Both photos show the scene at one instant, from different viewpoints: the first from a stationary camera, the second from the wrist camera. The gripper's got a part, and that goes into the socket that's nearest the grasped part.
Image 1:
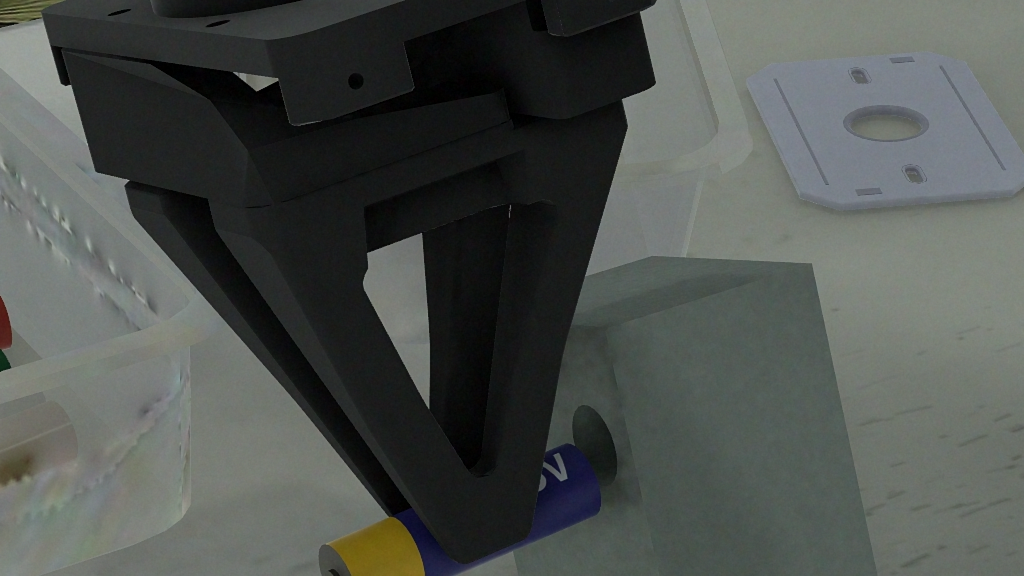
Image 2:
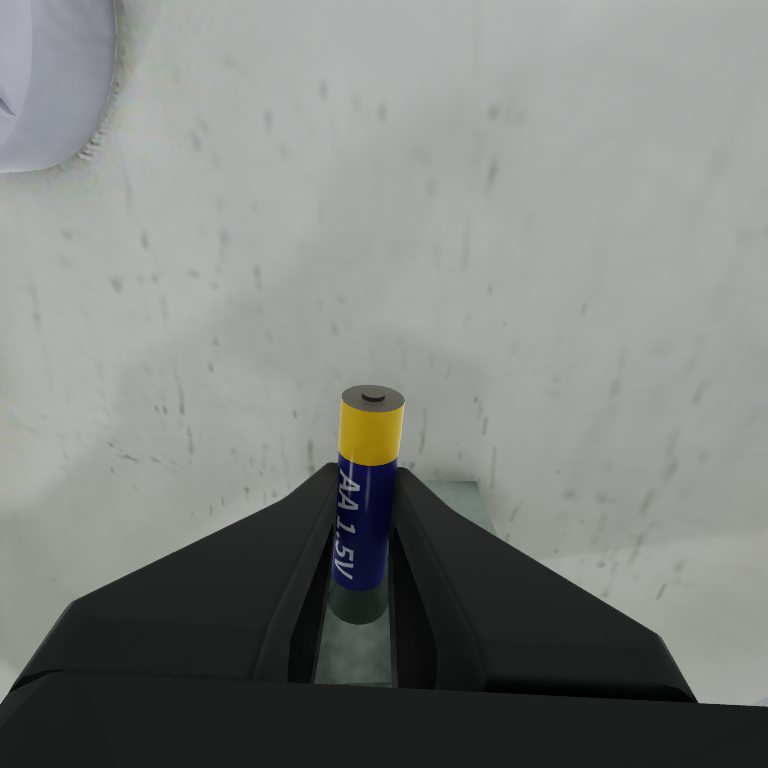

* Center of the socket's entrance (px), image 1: (594, 445)
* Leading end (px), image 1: (580, 479)
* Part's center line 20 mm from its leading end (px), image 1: (483, 520)
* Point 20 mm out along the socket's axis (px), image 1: (495, 478)
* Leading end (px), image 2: (358, 571)
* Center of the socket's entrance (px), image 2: (358, 598)
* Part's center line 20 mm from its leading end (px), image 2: (363, 506)
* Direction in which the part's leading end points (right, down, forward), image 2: [-0.09, 0.91, 0.40]
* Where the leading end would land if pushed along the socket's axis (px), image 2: (357, 582)
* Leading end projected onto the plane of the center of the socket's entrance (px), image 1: (600, 472)
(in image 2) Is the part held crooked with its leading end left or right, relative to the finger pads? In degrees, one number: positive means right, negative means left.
0
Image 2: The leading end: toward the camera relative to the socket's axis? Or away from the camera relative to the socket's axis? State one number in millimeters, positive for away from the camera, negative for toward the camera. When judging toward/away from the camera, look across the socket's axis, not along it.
4.8
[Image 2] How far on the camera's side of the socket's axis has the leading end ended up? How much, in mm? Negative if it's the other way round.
-4.8
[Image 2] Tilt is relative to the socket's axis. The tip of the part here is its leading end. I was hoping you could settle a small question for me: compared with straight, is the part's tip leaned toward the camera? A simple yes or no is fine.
Yes
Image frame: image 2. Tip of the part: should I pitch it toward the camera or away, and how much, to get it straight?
Away, 4°
